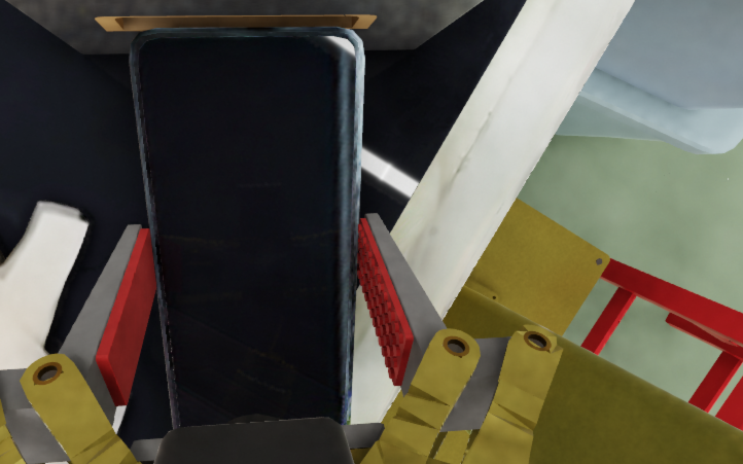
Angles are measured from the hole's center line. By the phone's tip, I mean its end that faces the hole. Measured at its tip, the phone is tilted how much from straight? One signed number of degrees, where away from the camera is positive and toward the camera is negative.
-5°
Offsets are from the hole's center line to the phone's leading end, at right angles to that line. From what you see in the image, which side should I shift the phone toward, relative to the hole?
The left
